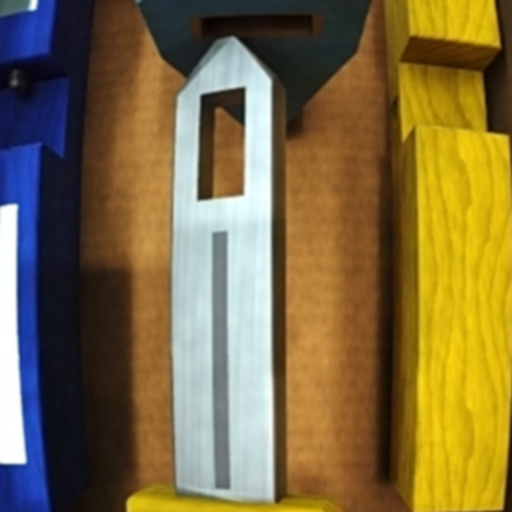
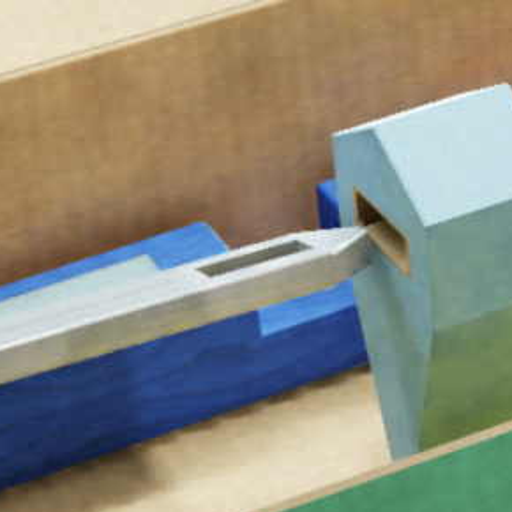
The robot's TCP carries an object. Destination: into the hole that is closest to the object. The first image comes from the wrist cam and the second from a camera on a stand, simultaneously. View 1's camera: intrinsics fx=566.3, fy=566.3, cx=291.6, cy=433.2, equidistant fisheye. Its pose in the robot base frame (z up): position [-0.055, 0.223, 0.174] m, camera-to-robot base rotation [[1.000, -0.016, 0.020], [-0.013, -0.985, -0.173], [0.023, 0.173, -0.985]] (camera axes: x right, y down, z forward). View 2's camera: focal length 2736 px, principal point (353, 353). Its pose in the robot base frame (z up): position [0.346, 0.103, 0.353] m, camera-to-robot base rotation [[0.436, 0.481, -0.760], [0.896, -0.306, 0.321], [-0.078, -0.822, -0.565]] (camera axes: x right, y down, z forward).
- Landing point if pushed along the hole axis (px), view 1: (231, 39)
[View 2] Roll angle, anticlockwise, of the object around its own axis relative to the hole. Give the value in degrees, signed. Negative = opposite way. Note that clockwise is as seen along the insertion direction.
17
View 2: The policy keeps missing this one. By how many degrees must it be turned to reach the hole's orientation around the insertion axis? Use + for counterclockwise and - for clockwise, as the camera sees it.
-17°
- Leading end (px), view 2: (367, 244)
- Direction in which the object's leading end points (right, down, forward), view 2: [0.90, -0.27, 0.33]
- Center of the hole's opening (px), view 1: (256, 26)
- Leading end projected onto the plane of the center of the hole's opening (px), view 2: (372, 242)
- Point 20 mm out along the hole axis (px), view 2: (286, 262)
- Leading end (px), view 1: (231, 43)
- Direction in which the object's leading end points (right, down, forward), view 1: [0.00, -0.99, -0.14]
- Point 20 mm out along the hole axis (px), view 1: (255, 118)
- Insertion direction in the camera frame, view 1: [-0.01, -0.98, -0.17]
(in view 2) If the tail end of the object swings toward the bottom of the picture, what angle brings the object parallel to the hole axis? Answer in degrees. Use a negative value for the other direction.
2
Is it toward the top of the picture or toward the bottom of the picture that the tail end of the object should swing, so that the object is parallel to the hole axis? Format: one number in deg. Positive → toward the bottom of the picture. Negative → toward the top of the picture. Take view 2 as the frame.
2
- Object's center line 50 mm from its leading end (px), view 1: (227, 290)
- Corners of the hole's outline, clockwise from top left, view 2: (355, 189), (405, 238), (408, 275), (359, 225)
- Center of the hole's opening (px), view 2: (381, 231)
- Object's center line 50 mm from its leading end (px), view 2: (126, 313)
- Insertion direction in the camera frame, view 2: [0.90, -0.31, 0.32]
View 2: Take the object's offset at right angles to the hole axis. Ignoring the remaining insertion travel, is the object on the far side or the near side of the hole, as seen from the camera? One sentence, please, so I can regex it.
It is on the far side.
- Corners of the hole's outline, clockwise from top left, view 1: (196, 18), (315, 14), (312, 35), (201, 39)
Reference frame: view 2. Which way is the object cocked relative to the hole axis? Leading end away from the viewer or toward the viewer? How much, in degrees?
Away, 1°
